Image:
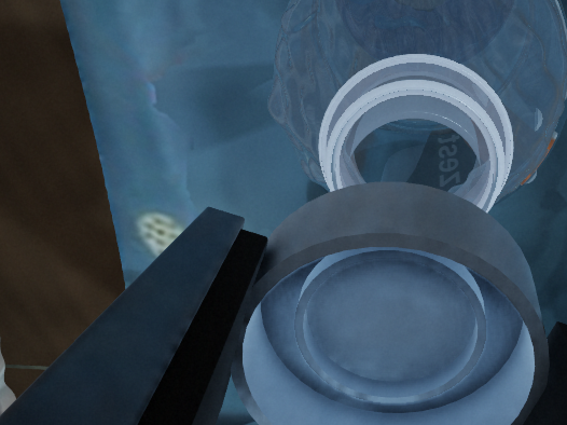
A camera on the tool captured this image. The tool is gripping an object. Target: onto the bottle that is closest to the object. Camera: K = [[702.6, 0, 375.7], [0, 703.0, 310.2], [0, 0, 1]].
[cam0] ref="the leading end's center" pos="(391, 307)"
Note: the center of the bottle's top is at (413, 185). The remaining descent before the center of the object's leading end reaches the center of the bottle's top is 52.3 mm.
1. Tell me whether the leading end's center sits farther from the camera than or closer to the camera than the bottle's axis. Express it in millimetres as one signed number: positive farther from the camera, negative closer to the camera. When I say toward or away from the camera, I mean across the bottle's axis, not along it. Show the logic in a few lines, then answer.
Leading end at (391, 307), bottle at (413, 185)
Gap along the axis ≈ 52.3 mm
Pushed straight on, it lands at (405, 143)
Its miss has a component of 41.4 px closer to the camera
Scale that way ≈ 5.07 px/mm
Offset = 41.4 / 5.07 = 8.2 mm
Answer: -8.2
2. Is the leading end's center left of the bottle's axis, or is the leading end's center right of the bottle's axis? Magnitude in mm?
1.9 mm left
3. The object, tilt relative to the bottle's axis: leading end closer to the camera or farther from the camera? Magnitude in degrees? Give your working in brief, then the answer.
Leading end at (391, 307)
10 mm back along its center line: (387, 360)
If it were straight, that would be at (387, 360)
The difference has a component of 0.4 px farther from the camera
At about 7.09 px/mm, that's 0.4 / 7.09 = 0.1 mm
Its rear end leans asin(0.1 / 10) = 1° that way, so its leading end points closer to the camera
Answer: 1 degree closer
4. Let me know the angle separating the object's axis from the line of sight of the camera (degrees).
35
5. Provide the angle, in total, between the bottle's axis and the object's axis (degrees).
1
